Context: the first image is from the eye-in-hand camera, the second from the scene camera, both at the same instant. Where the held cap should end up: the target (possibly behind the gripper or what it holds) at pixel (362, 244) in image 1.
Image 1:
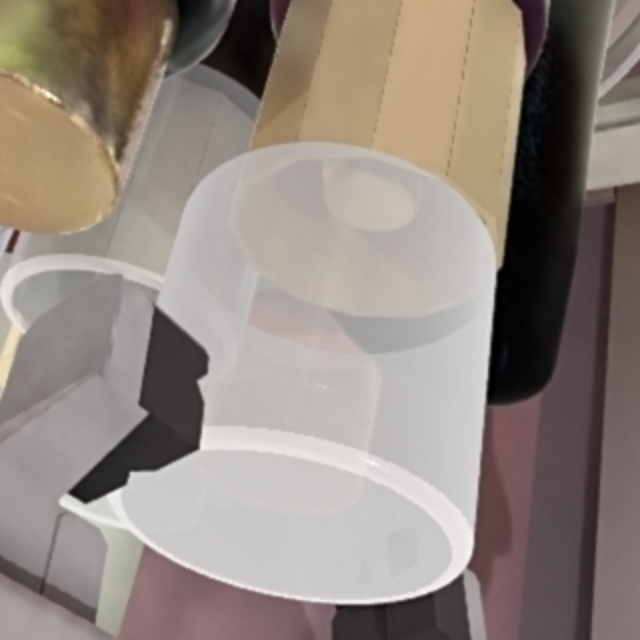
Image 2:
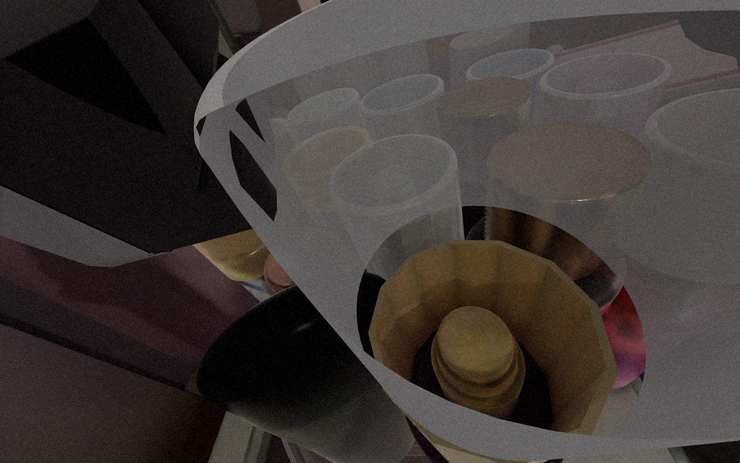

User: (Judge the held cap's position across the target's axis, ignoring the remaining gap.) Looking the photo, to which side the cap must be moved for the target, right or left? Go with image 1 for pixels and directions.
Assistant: Right
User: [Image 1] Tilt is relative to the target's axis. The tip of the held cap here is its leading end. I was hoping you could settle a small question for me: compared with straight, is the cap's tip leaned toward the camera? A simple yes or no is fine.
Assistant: No
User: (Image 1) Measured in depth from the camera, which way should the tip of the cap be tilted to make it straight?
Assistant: Toward the camera
